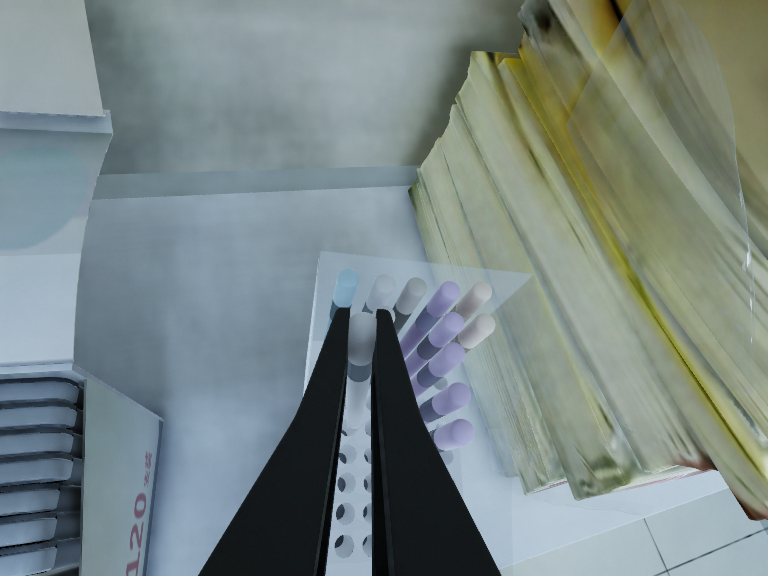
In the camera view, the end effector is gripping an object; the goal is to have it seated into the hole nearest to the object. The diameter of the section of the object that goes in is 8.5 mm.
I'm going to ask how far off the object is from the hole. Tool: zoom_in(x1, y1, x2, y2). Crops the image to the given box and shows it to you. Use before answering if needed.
zoom_in(300, 360, 400, 460)
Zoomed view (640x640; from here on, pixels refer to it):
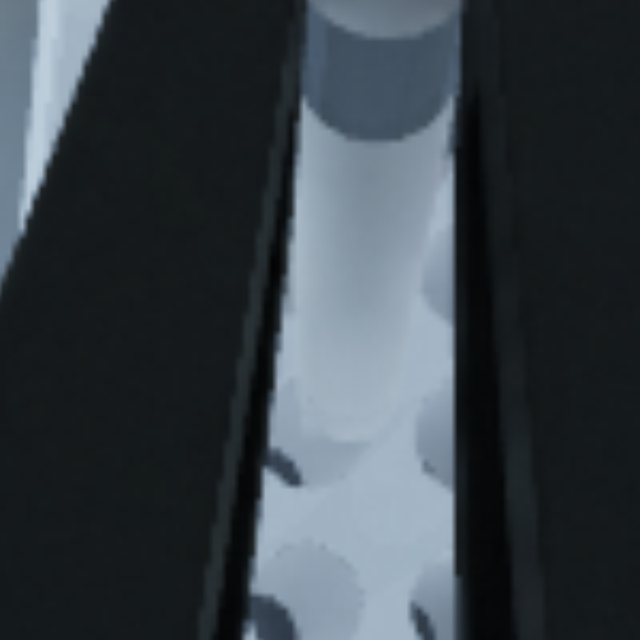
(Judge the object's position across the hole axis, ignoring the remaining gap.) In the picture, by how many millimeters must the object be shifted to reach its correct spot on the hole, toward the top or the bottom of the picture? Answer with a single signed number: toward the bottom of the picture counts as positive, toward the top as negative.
+3 mm
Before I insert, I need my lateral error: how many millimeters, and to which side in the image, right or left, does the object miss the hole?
3 mm, right
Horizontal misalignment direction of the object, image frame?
right
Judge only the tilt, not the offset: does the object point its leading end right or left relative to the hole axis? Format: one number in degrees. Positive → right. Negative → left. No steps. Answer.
7
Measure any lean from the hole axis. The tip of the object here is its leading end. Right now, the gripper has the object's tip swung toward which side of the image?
Right
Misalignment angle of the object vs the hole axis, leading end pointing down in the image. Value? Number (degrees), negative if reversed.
0
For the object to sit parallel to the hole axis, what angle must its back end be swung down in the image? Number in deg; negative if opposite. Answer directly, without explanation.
0
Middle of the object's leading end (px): x=348, y=392
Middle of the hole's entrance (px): x=312, y=430
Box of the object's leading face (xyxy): [298, 340, 397, 444]
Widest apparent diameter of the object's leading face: 104 px
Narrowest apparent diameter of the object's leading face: 98 px
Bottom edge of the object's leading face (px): x=346, y=444
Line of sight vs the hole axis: 11°
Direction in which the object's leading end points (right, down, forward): [-0.08, 0.47, 0.88]
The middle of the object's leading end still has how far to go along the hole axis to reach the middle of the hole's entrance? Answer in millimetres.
Unclear from nearly end-on: about 0 to 17 mm. A side view would help.
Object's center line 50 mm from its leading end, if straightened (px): x=449, y=271
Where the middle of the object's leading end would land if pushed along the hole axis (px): x=344, y=395
